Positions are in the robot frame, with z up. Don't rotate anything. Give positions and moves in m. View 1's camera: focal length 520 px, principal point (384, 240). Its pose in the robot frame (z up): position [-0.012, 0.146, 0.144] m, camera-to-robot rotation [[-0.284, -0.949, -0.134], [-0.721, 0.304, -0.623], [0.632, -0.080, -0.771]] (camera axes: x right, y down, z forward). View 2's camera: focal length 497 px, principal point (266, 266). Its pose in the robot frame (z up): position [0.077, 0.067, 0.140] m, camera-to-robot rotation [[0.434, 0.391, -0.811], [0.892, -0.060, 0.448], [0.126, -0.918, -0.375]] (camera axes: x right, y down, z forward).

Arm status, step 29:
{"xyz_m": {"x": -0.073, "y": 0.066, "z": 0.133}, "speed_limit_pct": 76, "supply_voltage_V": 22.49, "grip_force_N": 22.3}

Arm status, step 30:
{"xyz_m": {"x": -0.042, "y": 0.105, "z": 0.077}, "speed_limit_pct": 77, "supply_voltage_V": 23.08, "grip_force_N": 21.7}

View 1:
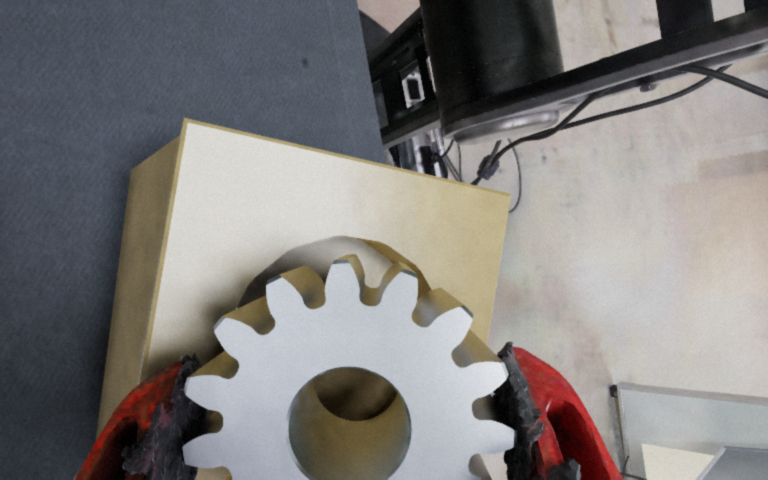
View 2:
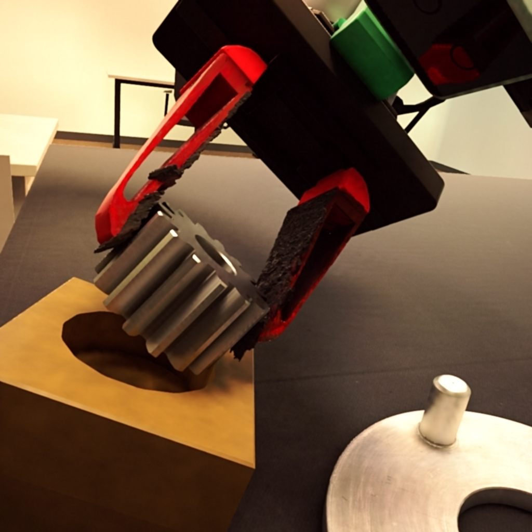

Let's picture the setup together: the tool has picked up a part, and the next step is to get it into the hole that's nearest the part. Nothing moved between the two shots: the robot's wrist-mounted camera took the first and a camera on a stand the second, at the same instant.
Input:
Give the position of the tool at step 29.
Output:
{"x": -0.073, "y": 0.066, "z": 0.133}
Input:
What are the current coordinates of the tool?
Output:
{"x": -0.042, "y": 0.105, "z": 0.077}
